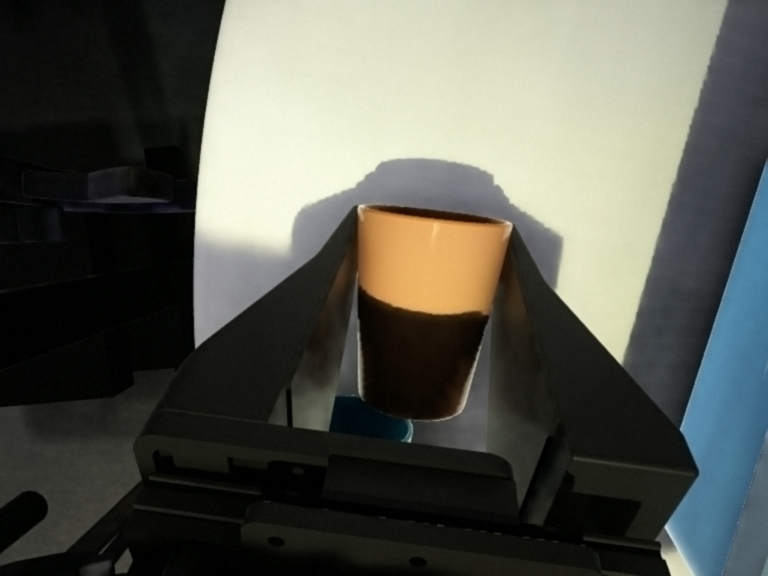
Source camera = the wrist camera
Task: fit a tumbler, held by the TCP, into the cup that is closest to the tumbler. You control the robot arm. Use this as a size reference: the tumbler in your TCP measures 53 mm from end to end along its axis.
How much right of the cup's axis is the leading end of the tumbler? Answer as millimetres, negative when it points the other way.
17.0

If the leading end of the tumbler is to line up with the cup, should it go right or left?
left

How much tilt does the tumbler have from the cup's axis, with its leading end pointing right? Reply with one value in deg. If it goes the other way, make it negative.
1

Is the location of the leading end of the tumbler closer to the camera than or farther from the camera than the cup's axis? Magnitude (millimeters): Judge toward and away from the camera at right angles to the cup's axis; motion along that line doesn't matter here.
24.1 mm closer

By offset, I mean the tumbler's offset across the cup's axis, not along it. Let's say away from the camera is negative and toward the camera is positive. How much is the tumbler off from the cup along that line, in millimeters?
+24.1 mm
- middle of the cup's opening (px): [352, 420]
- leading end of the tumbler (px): [411, 398]
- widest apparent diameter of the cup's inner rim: 113 px
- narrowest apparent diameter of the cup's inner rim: 52 px
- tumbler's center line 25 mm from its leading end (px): [421, 314]
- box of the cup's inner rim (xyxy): [295, 396, 408, 449]
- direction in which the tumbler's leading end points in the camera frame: [-0.11, 0.97, 0.20]
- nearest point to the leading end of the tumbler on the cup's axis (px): [359, 361]
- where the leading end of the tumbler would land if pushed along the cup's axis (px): [401, 464]
